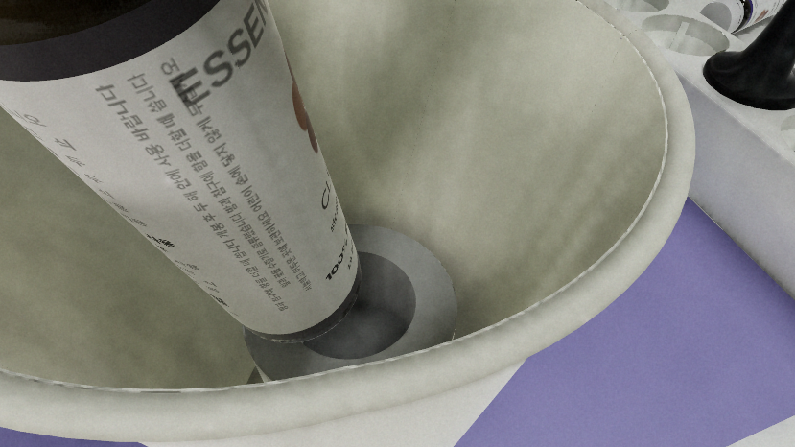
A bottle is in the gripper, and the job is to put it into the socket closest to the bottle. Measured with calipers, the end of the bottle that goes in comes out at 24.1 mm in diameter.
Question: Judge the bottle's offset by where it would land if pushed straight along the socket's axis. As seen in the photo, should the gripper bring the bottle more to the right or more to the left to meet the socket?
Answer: It should bring it more to the right.
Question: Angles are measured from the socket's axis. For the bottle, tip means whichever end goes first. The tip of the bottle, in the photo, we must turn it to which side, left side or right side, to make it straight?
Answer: left
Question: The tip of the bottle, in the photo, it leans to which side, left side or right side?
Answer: right
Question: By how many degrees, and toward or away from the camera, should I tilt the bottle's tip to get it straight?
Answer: 9 degrees, toward the camera.
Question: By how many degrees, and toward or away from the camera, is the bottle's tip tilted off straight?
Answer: 9 degrees, away from the camera.
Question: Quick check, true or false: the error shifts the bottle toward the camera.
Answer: True
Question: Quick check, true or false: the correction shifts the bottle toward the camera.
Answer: False
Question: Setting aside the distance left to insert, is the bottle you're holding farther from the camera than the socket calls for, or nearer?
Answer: Nearer
